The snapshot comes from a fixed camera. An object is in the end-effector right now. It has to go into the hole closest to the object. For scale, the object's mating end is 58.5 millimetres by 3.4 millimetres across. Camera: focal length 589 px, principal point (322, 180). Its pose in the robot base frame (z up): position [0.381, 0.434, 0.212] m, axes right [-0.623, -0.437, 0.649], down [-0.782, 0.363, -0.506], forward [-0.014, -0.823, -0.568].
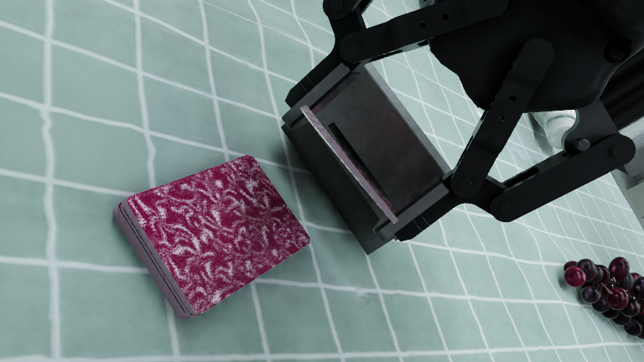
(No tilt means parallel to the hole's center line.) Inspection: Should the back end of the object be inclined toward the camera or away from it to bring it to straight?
The back end should be inclined 15.7° away from the camera.
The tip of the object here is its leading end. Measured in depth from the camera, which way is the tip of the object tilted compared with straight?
Away from the camera
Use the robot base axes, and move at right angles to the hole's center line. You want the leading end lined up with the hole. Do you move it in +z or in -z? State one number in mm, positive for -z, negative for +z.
0
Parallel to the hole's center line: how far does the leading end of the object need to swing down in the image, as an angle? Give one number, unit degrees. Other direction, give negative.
-0.5
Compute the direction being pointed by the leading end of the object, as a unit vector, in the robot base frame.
[-0.04, -0.86, -0.51]
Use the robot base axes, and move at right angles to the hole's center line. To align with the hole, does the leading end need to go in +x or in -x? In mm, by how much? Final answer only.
-x, 2 mm
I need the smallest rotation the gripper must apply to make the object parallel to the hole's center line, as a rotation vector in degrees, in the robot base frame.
[-15, 3, -4]
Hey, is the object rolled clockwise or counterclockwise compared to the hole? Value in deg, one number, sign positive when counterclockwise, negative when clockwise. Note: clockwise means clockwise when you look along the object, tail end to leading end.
4.5
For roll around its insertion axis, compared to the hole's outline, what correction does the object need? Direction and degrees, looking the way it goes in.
Clockwise 4.5°
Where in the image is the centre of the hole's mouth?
(361, 167)
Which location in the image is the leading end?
(353, 165)
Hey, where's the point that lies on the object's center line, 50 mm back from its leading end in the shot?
(351, 164)
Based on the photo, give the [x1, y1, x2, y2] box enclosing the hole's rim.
[327, 123, 396, 211]
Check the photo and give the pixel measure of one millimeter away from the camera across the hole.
1.8
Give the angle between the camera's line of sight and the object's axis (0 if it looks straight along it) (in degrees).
1.2 degrees
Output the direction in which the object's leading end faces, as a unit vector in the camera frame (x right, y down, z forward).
[0.07, -0.02, 1.00]
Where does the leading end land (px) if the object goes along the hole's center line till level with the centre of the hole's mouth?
(359, 163)
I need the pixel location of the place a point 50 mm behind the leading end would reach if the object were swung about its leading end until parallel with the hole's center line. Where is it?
(323, 174)
